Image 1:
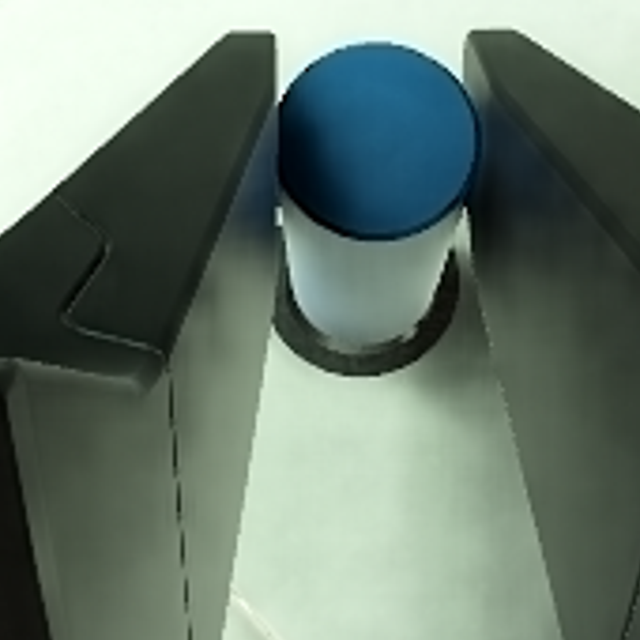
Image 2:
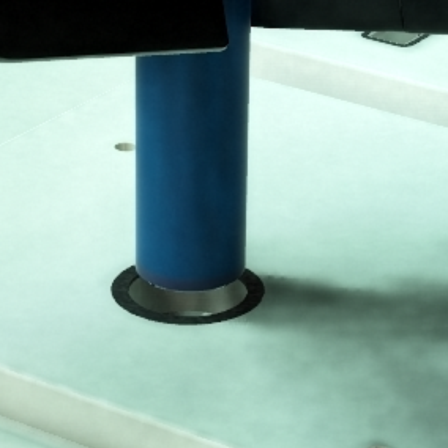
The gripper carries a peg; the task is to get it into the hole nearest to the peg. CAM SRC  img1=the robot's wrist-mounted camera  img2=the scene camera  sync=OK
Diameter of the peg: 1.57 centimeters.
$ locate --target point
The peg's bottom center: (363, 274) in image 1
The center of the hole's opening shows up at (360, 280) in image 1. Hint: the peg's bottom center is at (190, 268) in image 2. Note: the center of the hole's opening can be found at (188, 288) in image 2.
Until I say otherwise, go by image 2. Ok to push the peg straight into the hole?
Yes. It's lined up and straight, so slide it straight in.
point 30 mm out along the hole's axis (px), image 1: (369, 206)
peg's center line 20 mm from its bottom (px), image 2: (191, 142)
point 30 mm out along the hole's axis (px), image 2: (191, 96)
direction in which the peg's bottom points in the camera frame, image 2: [-0.05, 0.91, 0.42]
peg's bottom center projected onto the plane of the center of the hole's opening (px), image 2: (190, 289)
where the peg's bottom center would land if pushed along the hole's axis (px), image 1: (362, 281)

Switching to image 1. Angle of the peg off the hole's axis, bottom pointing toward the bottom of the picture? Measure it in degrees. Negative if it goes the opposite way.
-1

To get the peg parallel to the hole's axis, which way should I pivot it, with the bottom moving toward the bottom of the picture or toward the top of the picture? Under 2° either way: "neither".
neither

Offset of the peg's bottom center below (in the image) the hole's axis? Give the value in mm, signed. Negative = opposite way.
0.2
